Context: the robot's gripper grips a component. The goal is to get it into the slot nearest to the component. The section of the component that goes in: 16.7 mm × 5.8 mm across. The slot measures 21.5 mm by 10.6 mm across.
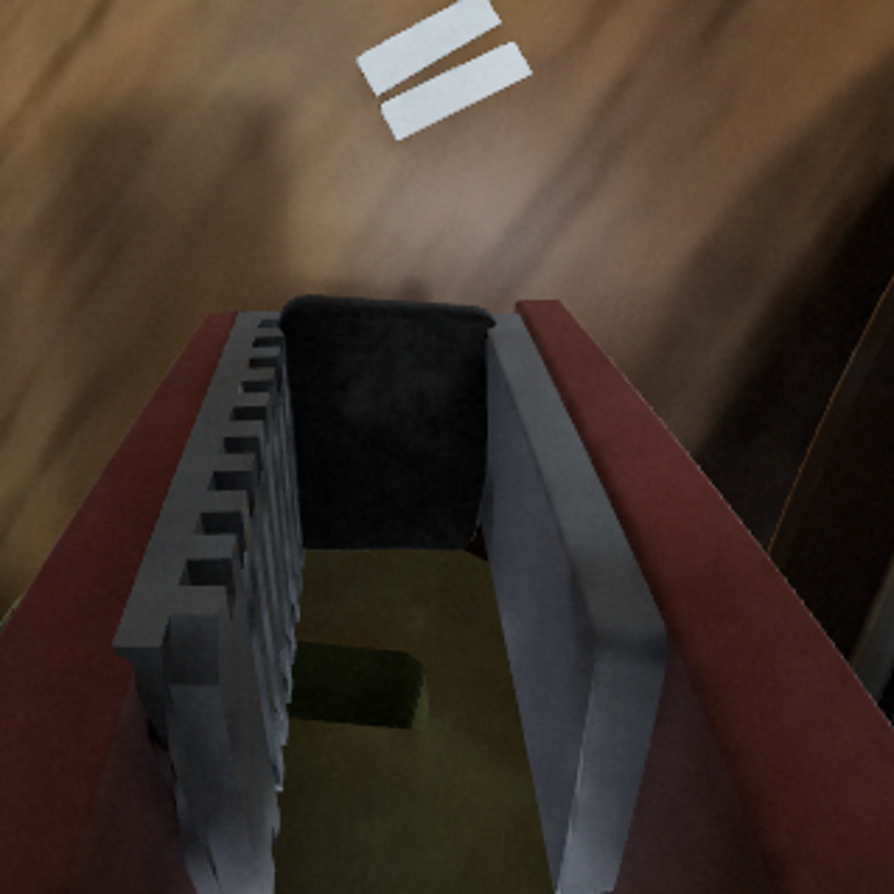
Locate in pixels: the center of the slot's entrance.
(310, 679)

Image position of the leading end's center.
(381, 544)

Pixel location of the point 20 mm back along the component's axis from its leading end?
(394, 321)

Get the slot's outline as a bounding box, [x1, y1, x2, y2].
[192, 632, 428, 728]

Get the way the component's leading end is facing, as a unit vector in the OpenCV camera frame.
[-0.04, 0.90, 0.43]

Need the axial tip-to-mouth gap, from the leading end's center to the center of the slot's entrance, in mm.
13.8 mm

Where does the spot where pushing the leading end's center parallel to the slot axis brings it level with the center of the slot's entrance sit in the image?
(359, 665)

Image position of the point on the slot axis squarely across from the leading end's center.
(328, 556)

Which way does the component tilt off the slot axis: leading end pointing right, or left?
right

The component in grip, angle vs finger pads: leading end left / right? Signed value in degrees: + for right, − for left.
-5

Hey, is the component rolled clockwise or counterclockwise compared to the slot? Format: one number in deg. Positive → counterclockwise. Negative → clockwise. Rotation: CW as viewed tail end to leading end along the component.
-1

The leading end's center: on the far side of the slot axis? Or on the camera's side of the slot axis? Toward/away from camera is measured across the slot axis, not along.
far side

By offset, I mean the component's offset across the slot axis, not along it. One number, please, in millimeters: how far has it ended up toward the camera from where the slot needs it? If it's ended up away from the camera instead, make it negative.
-3.1 mm
